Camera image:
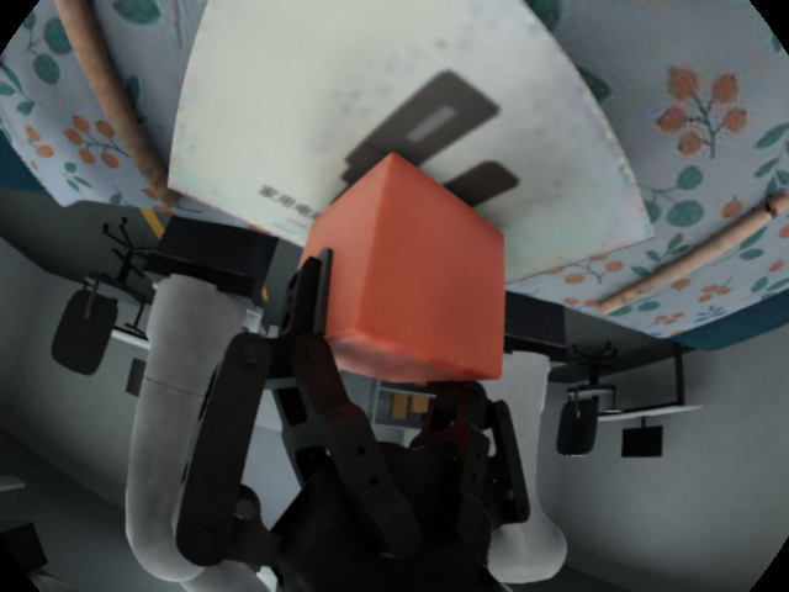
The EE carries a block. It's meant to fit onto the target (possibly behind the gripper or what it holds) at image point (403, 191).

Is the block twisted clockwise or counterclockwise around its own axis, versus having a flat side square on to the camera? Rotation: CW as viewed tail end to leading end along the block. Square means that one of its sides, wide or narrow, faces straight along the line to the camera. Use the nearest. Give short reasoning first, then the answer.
Across its leading end, its midline runs from [344, 191] to [452, 254]
Square to the camera, that would run from [335, 215] to [473, 237]
So it's rolled about 35° clockwise
So: Clockwise
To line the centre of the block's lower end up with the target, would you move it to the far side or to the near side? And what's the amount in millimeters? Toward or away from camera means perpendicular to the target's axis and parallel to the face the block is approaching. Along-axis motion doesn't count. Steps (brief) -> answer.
Leading end at [404, 225], target at [403, 191]
Gap along the axis ≈ 1.0 mm
Pushed straight on, it lands at [404, 223]
Its miss has a component of 31.8 px to the far side
Scale that way ≈ 1.36 px/mm
Offset = 31.8 / 1.36 = 23.4 mm
So: 23.4 mm to the near side
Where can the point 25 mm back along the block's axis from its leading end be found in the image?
[397, 271]
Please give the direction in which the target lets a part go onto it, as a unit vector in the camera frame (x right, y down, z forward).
[0.13, -0.91, 0.38]
